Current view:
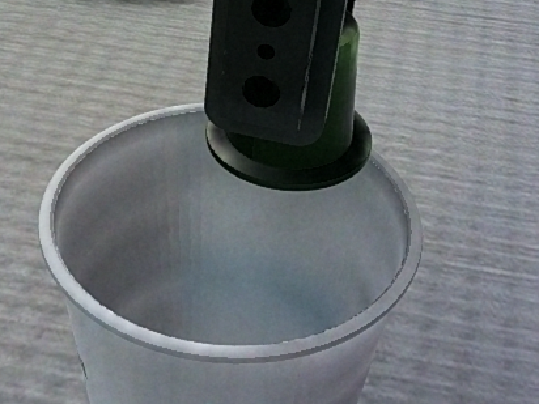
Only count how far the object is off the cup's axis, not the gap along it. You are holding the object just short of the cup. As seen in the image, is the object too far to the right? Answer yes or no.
Yes
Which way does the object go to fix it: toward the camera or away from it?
Toward the camera, 18 mm.
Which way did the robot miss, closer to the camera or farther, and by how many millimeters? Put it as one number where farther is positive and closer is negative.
+18 mm
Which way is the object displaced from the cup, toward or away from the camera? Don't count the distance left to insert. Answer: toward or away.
away
